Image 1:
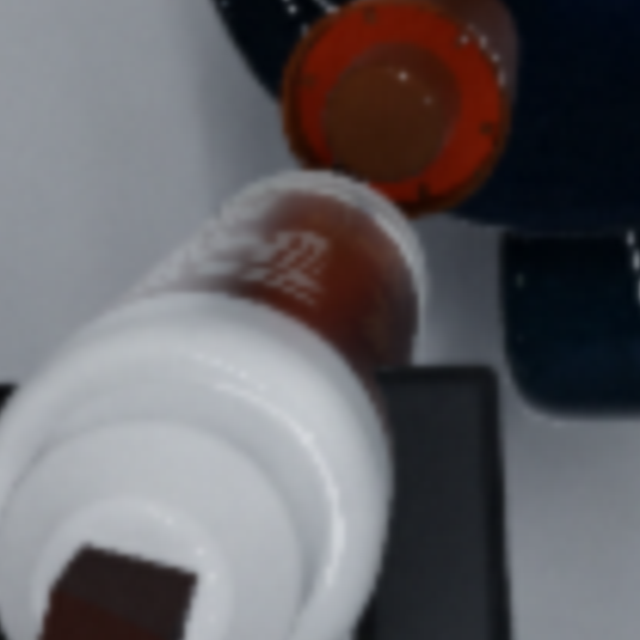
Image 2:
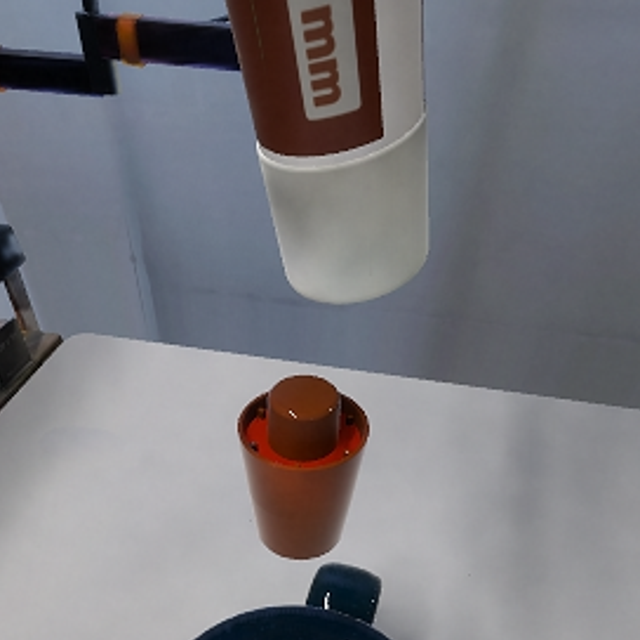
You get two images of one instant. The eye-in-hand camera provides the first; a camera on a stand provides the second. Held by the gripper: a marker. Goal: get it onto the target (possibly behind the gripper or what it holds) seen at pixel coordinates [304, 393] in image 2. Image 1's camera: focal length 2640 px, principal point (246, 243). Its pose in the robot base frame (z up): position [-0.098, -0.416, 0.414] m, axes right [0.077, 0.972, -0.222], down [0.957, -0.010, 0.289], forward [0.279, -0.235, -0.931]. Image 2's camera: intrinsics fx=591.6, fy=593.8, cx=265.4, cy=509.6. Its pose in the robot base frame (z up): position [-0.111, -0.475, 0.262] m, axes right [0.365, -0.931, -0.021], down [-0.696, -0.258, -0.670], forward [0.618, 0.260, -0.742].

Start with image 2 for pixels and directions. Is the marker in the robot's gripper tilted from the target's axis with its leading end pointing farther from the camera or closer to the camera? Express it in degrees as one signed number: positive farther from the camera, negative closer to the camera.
+8.7
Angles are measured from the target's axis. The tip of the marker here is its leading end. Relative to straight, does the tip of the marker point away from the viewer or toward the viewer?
away
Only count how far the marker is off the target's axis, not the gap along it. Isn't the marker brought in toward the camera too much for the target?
No
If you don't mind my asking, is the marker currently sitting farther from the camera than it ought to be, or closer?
farther
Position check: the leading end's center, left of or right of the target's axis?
Right
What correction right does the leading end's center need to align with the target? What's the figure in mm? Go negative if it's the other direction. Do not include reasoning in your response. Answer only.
-5.6
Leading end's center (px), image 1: (309, 287)
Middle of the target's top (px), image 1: (382, 125)
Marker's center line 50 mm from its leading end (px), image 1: (255, 382)
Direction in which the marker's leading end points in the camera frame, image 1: [0.09, -0.09, 0.99]
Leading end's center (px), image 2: (355, 258)
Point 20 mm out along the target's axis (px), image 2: (308, 247)
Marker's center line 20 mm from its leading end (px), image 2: (333, 76)
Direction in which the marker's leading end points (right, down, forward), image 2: [0.23, 0.55, 0.80]
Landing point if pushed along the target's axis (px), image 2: (345, 363)
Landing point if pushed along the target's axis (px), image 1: (347, 229)
